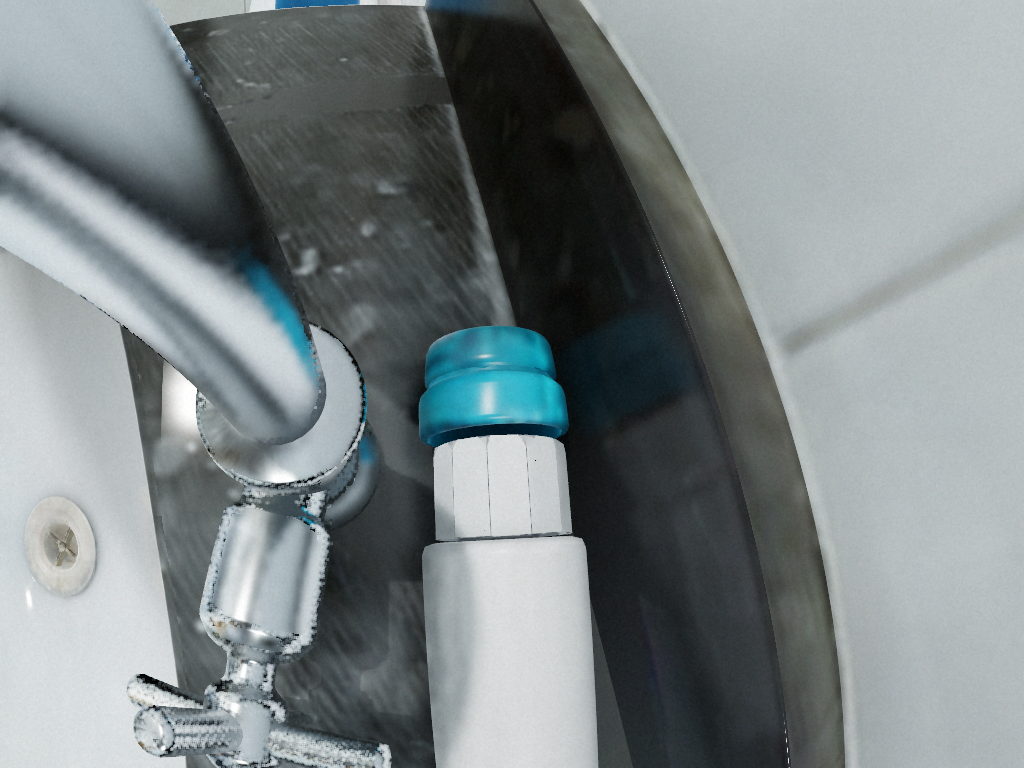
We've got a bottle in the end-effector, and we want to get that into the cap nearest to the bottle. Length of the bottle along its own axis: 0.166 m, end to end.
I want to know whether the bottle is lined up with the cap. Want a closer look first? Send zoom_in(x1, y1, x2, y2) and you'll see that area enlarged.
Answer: zoom_in(230, 198, 800, 768)
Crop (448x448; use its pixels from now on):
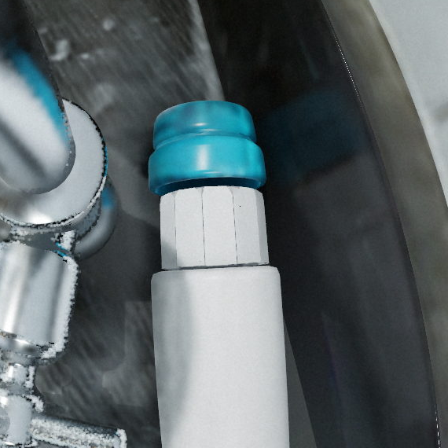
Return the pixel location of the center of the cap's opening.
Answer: (208,188)
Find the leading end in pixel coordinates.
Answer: (211,198)
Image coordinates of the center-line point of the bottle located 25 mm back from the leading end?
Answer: (215,275)
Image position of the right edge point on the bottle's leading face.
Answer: (262,195)
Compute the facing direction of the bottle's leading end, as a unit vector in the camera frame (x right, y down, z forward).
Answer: [-0.06, -0.94, 0.35]
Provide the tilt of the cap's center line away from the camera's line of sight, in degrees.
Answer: 79
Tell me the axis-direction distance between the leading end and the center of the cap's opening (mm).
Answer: 3.7
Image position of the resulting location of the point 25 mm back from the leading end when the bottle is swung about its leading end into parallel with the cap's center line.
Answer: (217,275)
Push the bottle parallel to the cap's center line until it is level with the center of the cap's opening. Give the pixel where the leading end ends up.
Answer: (210,187)
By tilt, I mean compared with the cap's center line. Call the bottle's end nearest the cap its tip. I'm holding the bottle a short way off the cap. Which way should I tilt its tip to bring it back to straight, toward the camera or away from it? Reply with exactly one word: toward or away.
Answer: toward
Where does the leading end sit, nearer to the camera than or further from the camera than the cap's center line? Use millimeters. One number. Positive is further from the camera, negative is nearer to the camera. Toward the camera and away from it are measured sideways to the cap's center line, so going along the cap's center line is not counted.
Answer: -2.6
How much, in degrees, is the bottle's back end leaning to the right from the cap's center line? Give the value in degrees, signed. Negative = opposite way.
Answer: -1
